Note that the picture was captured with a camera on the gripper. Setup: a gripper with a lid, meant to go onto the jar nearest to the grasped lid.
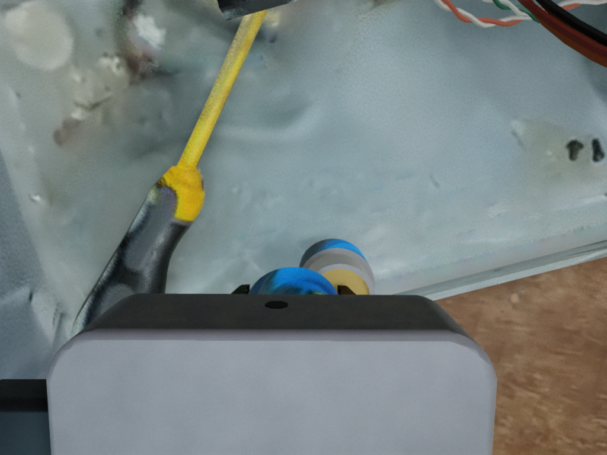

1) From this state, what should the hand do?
Tilt the lid's back end 12 degrees toward the viewer, pivoting on its leading end. Shift the lid 17.0 mm to the right and 2.0 mm away from the viewer. Then slide it straight on.
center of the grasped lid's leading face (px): [292, 308]
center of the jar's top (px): [339, 299]
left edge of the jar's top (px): [303, 302]
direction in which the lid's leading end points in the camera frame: [-0.02, -0.37, 0.93]
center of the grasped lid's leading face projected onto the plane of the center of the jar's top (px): [293, 298]
